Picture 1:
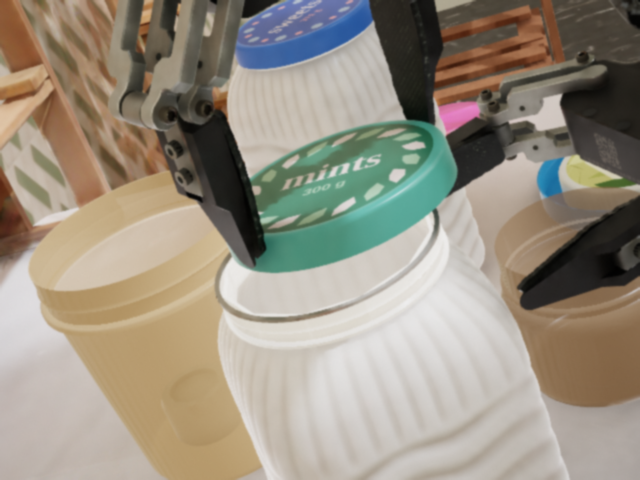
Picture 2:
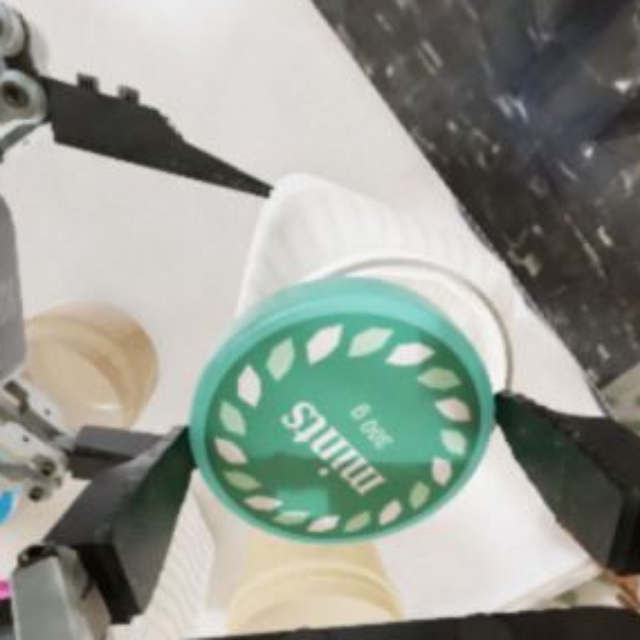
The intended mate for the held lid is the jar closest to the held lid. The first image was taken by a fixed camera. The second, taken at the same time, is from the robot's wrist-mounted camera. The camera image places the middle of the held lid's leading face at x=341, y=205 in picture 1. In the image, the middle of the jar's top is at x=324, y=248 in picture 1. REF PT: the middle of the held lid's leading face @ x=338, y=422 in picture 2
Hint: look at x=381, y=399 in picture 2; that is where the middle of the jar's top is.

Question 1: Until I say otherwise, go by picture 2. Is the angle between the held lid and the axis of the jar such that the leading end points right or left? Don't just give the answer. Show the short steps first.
Leading end at x=338, y=422
10 mm back along its center line: x=342, y=441
If it were straight, that would be at x=342, y=439
The difference has a component of 0.9 px left
At about 3.42 px/mm, that's 0.9 / 3.42 = 0.3 mm
Its back end leans asin(0.3 / 10) = 2° that way, so its leading end points right
So: right

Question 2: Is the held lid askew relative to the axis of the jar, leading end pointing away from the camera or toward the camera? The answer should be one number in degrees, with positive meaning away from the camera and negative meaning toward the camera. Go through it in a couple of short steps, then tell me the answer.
Leading end at x=338, y=422
10 mm back along its center line: x=342, y=441
If it were straight, that would be at x=342, y=439
The difference has a component of 1.9 px away from the camera
At about 2.88 px/mm, that's 1.9 / 2.88 = 0.7 mm
Its back end leans asin(0.7 / 10) = 4° that way, so its leading end points toward the camera
So: -4
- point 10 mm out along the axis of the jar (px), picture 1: x=316, y=224
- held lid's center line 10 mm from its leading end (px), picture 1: x=332, y=182
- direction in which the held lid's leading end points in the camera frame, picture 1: [0.36, 0.84, 0.40]
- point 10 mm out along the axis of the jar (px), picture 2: x=387, y=413
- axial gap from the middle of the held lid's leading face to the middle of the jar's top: 8.5 mm
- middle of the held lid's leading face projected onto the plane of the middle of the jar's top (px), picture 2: x=335, y=409
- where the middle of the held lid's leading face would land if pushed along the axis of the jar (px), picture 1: x=348, y=225

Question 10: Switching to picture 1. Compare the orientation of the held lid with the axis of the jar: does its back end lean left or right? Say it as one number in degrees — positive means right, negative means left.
-2

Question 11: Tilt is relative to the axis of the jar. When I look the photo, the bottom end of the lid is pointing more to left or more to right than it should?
right
